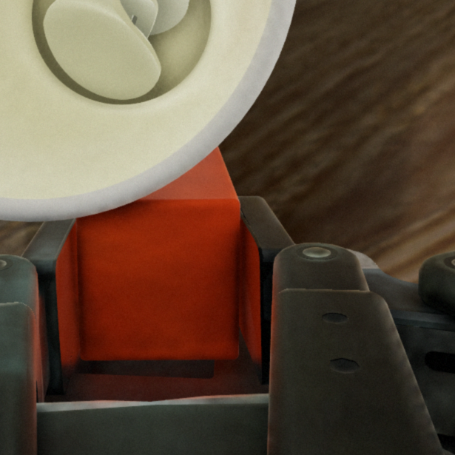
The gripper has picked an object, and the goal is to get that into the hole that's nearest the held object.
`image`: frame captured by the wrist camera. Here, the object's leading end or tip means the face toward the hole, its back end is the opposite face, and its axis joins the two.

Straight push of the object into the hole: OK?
Not yet. Tilt the object's back end 4.6 degrees away from the camera, pivoting on its leading end. Turn it 5.3 degrees clockwise, as seen from its back end. Move the object 0.26 cm left and 0.22 cm away from the camera. Then push it straight in.
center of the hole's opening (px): (149,314)
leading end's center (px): (161,294)
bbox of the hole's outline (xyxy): [47, 272, 219, 378]
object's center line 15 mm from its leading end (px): (160,228)
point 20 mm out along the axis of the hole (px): (149,226)
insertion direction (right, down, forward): [0.00, 1.00, 0.07]
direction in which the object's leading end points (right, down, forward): [0.01, 0.99, 0.15]
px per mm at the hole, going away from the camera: 1.6
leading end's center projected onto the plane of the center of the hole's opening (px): (161,318)
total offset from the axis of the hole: 0.34 cm
